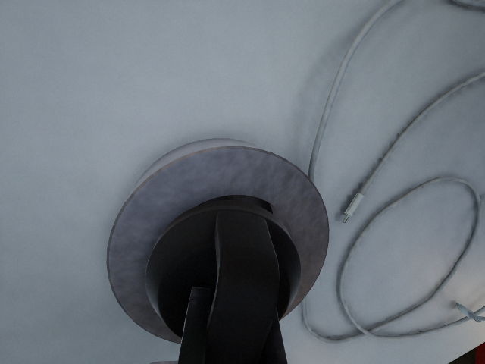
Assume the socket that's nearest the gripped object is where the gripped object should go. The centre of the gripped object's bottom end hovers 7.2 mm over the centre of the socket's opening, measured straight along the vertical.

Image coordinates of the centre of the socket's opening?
[230, 257]
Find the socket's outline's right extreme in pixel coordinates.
[291, 234]
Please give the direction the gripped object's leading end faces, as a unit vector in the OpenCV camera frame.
[-0.09, -0.29, 0.95]
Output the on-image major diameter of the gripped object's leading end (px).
143 px
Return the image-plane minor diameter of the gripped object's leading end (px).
120 px
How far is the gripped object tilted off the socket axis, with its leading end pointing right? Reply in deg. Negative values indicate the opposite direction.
9
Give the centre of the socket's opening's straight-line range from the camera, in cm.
14.7 cm
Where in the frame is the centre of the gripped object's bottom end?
[225, 265]
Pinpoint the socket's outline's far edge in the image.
[246, 307]
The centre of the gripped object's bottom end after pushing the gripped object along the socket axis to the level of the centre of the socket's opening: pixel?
[222, 257]
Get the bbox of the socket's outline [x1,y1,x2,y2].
[159, 194, 292, 313]
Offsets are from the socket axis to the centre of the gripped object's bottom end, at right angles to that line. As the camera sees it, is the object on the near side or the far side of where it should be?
the near side
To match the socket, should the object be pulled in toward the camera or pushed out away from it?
Pushed out
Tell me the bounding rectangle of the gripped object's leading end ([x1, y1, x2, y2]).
[152, 199, 293, 321]
